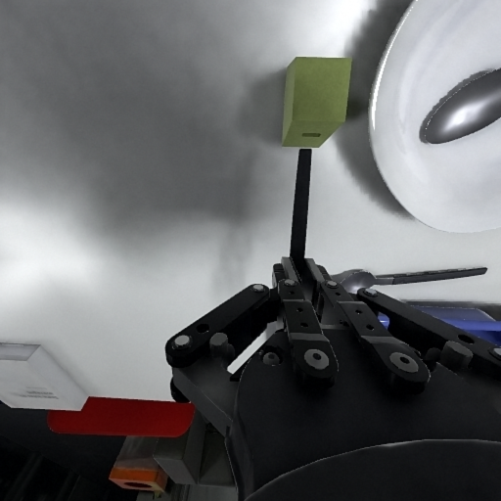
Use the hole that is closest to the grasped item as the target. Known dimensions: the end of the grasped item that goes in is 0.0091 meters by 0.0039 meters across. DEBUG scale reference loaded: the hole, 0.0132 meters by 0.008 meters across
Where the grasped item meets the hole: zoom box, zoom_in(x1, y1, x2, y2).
zoom_in(240, 110, 340, 210)
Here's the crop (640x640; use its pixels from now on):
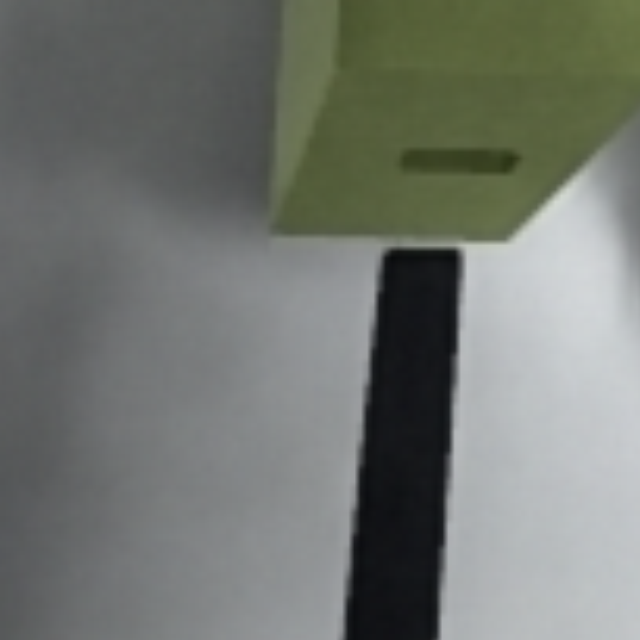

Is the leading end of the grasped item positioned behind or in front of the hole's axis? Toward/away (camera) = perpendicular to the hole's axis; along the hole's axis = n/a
In front

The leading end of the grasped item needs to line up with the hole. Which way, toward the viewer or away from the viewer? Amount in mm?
Away, 10.9 mm

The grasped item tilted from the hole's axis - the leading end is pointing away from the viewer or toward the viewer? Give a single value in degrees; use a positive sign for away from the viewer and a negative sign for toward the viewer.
0

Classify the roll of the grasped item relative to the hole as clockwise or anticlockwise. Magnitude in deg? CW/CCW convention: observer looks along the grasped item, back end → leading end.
Unclear from this view: somewhere between 12° clockwise and 21° anticlockwise. A closer look or another angle would help.
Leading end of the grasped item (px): (422, 247)
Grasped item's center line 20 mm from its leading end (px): (406, 443)
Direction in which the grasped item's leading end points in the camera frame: [0.04, -0.98, -0.19]
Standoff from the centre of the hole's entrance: 11.8 mm
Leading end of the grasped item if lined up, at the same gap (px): (449, 273)
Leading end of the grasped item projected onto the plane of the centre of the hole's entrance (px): (432, 127)
